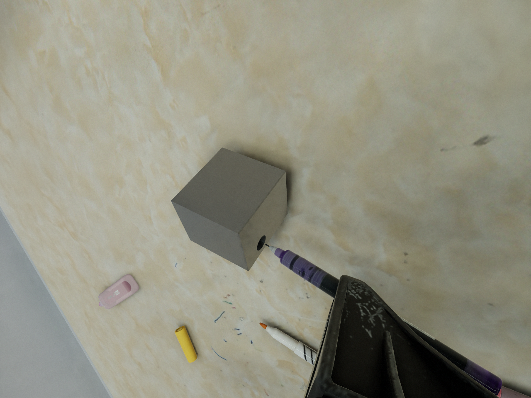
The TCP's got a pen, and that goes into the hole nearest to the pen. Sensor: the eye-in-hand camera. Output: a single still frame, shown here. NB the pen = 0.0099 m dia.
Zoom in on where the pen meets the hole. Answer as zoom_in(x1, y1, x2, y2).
zoom_in(230, 200, 330, 300)
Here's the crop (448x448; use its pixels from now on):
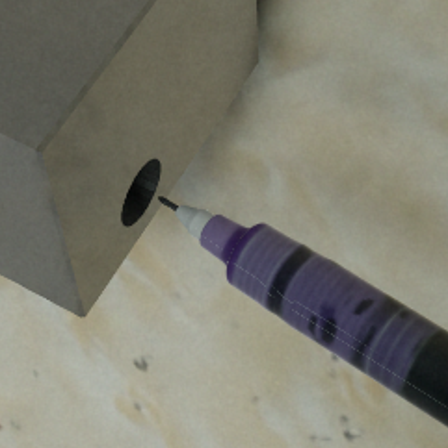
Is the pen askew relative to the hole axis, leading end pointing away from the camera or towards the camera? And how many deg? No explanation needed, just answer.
6° away
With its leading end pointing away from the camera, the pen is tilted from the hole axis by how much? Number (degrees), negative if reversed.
6
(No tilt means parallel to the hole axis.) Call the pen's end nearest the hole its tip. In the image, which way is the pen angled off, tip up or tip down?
Tip up
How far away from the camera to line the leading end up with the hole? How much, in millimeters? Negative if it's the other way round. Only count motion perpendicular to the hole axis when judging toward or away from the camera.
8.4
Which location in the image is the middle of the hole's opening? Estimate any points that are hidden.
(141, 192)
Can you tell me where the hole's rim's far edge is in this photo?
(152, 198)
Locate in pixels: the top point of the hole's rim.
(157, 158)
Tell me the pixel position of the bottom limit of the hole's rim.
(125, 226)
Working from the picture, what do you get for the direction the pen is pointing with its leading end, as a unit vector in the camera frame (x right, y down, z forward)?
[-0.77, -0.41, 0.49]
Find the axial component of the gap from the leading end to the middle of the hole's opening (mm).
5.5
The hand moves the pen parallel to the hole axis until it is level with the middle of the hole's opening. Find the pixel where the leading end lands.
(124, 180)
